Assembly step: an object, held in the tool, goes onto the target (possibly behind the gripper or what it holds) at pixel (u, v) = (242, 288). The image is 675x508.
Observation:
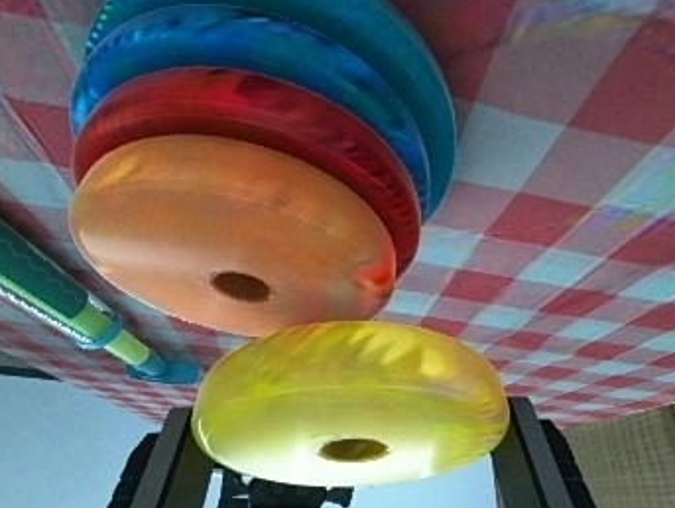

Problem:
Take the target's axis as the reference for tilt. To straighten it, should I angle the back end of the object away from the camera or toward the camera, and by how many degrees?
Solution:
Away from the camera, 12 degrees

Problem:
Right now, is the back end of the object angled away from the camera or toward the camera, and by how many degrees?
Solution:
Toward the camera, 12 degrees

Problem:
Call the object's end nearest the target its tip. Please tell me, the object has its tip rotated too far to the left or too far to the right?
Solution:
Too far to the left.

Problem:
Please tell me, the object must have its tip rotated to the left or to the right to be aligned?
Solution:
To the right.

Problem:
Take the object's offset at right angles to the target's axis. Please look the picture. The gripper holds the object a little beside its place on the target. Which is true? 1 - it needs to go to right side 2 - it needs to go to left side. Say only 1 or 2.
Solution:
2

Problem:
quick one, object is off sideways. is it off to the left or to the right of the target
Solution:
to the right

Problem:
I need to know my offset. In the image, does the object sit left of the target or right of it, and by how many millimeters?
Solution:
Right of it, 35.9 mm
